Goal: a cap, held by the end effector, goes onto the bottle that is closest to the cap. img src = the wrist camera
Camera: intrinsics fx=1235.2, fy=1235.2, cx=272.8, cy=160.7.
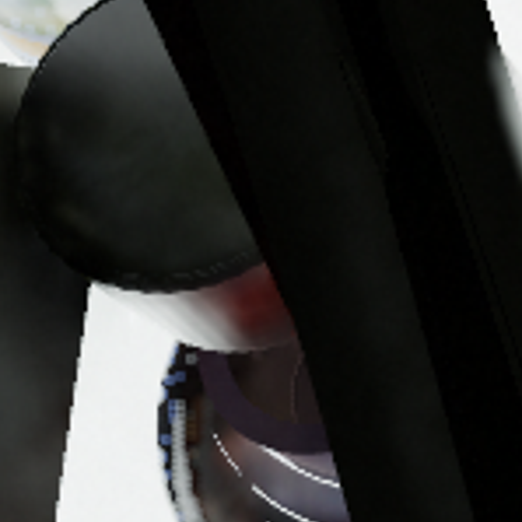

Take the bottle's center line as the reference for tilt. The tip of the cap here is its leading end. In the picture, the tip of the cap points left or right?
left
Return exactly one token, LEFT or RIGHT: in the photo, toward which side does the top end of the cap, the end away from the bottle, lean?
RIGHT
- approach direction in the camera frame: [0.28, 0.39, 0.88]
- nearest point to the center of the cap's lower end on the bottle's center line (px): (279, 301)
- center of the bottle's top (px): (310, 334)
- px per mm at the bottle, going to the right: 10.5
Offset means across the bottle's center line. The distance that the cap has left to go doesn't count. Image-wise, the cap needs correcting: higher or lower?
Lower
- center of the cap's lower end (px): (246, 204)
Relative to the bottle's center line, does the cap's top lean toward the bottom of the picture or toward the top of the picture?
down
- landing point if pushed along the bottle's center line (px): (279, 243)
